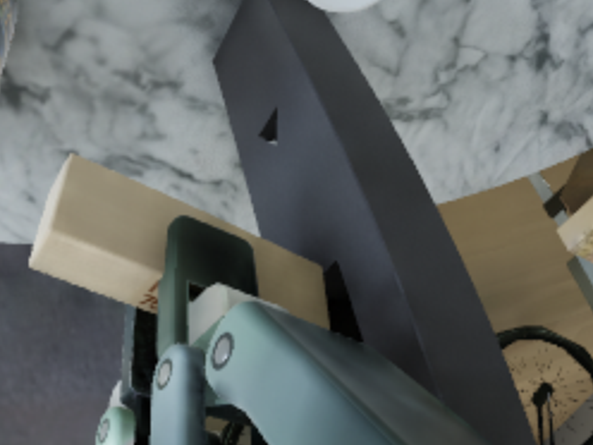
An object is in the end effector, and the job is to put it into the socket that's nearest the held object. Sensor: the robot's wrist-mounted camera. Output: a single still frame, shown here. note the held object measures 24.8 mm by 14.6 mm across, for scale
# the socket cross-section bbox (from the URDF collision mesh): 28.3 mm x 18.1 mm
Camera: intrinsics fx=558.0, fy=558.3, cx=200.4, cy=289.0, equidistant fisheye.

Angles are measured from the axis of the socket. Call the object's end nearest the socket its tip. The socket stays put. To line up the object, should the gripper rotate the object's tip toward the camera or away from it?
Rotate the tip 2° toward the camera.
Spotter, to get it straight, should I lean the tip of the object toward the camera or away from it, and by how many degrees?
Toward the camera, 2°
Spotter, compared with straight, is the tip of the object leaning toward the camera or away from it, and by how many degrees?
Away from the camera, 2°
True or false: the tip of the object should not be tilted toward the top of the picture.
False
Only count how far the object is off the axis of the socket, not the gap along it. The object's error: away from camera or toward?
Away from the camera.
